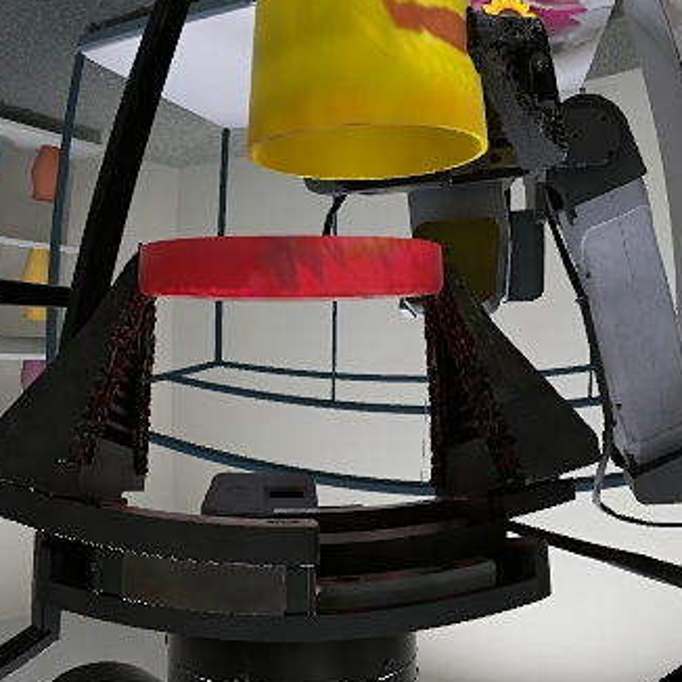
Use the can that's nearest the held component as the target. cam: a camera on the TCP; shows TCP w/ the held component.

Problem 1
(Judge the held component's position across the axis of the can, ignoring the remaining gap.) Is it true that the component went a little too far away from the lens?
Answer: No
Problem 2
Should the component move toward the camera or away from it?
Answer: away
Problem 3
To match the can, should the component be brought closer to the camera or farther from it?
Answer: Farther
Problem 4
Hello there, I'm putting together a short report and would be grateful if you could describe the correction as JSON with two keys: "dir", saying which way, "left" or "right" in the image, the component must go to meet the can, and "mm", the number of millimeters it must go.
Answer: {"dir": "right", "mm": 24.3}
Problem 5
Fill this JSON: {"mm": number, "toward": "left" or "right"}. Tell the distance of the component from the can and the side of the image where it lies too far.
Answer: {"mm": 24.3, "toward": "left"}
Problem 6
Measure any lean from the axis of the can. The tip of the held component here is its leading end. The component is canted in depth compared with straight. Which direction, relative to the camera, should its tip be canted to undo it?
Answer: Toward the camera
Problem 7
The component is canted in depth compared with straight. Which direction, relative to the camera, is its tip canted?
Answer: Away from the camera
